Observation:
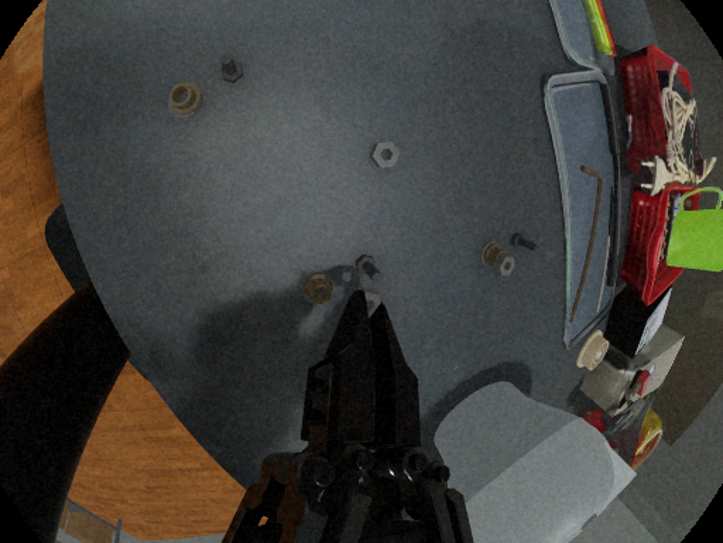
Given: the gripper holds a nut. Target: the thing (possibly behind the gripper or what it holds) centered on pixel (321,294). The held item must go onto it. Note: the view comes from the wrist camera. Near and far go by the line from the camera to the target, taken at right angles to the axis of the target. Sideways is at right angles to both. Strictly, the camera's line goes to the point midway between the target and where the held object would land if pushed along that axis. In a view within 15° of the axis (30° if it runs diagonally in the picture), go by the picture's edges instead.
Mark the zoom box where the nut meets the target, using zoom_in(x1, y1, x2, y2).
zoom_in(280, 230, 430, 380)
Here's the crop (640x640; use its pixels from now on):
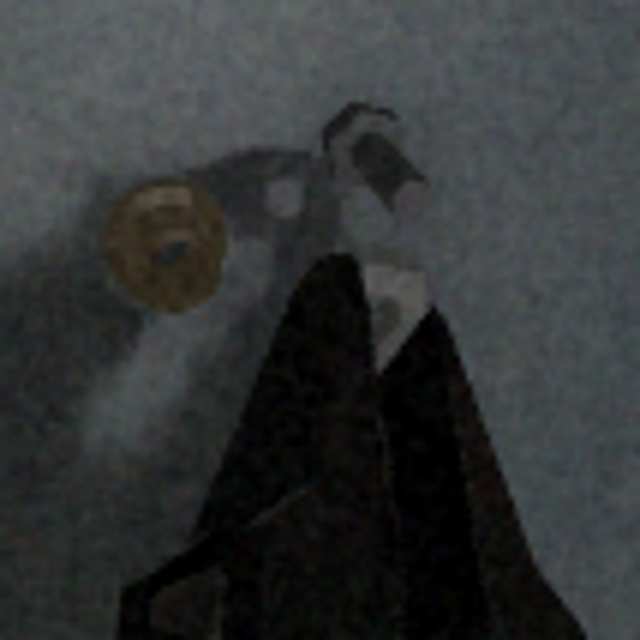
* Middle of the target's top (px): [177, 272]
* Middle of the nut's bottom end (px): [357, 293]
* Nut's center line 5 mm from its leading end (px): [374, 319]
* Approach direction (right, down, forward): [-0.28, -0.35, 0.89]
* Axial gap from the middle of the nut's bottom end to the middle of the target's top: 12.3 mm
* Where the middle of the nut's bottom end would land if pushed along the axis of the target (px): [325, 243]
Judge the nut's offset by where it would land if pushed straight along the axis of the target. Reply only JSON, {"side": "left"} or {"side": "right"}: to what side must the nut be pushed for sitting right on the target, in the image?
{"side": "left"}
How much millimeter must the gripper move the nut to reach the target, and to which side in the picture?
15.6 mm to the left
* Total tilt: 4°
